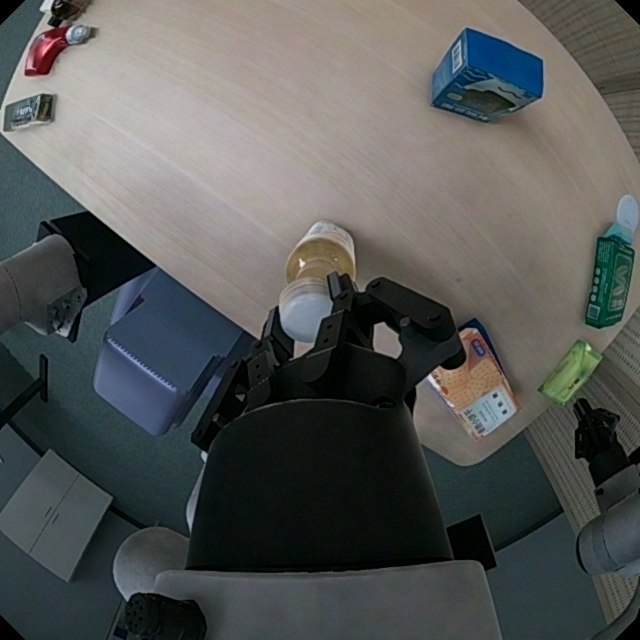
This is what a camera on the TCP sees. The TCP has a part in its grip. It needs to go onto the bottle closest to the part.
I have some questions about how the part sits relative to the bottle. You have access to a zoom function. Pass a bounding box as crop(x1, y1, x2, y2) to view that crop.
crop(260, 240, 380, 360)
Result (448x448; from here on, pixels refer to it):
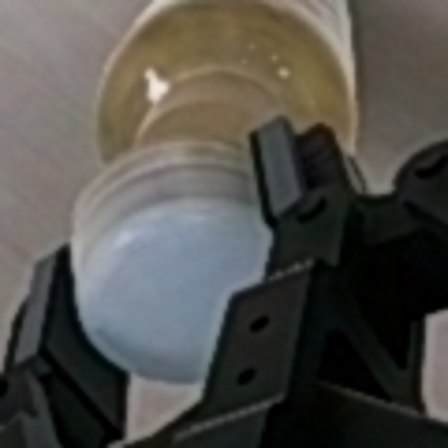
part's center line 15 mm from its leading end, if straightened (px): [174, 264]
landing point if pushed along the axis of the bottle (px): [197, 181]
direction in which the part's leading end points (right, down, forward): [-0.13, -0.64, 0.76]
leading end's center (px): [183, 231]
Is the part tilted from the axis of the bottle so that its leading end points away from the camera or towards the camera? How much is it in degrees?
12 degrees towards
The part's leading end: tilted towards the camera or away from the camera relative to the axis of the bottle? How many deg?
12 degrees towards
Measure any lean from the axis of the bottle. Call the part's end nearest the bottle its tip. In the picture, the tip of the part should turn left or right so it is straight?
right
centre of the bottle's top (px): [209, 184]
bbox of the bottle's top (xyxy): [124, 101, 296, 263]
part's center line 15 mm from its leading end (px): [192, 283]
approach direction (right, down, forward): [0.07, -0.42, 0.90]
